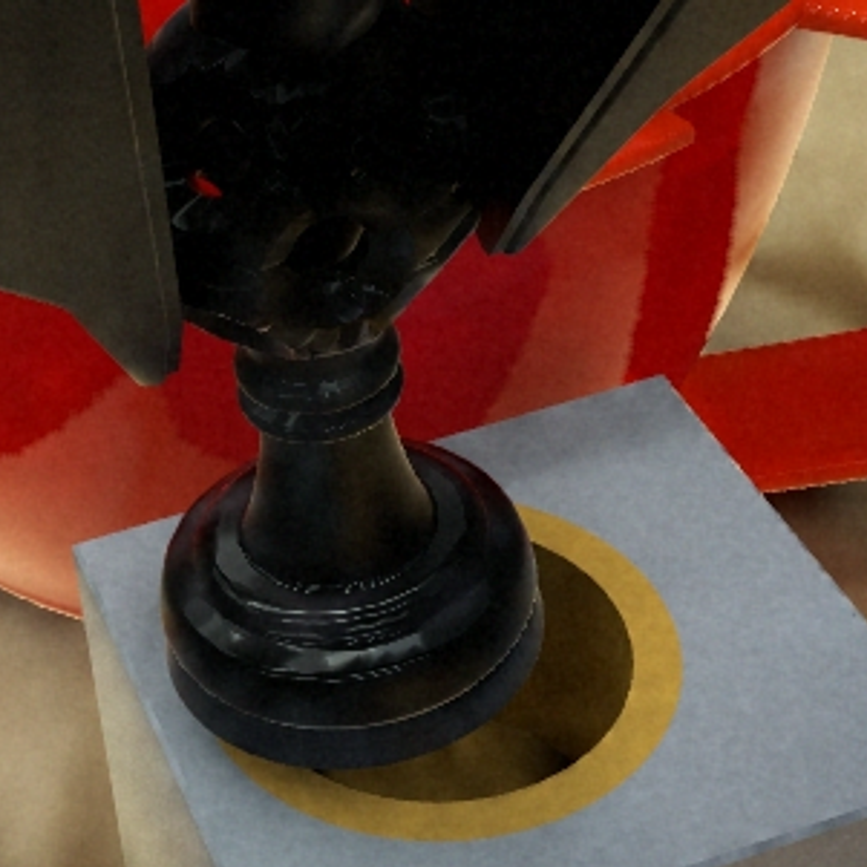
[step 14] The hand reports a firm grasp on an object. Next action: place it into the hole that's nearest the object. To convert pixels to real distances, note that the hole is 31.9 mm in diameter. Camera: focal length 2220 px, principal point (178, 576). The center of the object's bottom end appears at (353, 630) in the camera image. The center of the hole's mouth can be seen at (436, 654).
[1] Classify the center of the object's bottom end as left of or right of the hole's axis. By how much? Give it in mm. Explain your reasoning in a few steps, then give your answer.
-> Lower end at (353, 630), hole at (436, 654)
Gap along the axis ≈ 2.1 mm
Pushed straight in, it lands at (354, 648)
Its miss has a component of 81.5 px left
Scale that way ≈ 12.15 px/mm
Offset = 81.5 / 12.15 = 6.7 mm
Final answer: Left, 6.7 mm
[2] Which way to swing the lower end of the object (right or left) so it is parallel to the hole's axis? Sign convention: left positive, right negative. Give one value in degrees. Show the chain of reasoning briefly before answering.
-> Lower end at (353, 630)
50 mm back along its center line: (275, 108)
If it were straight, that would be at (326, 102)
The difference has a component of 51.5 px left
At about 14.96 px/mm, that's 51.5 / 14.96 = 3.4 mm
Its top leans asin(3.4 / 50) = 4° that way, so its lower end points right
Final answer: 4
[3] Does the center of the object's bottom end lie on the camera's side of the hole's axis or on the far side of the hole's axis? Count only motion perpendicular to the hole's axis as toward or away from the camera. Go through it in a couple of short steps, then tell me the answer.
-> Lower end at (353, 630), hole at (436, 654)
Gap along the axis ≈ 2.1 mm
Pushed straight in, it lands at (354, 648)
Its miss has a component of 8.7 px away from the camera
Scale that way ≈ 8.64 px/mm
Offset = 8.7 / 8.64 = 1.0 mm
Final answer: Far side
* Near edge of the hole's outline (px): (443, 803)
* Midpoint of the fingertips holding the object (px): (291, 242)
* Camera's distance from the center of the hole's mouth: 18.4 cm
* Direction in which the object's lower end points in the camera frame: [0.16, 0.72, 0.68]
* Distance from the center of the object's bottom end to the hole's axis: 6.8 mm
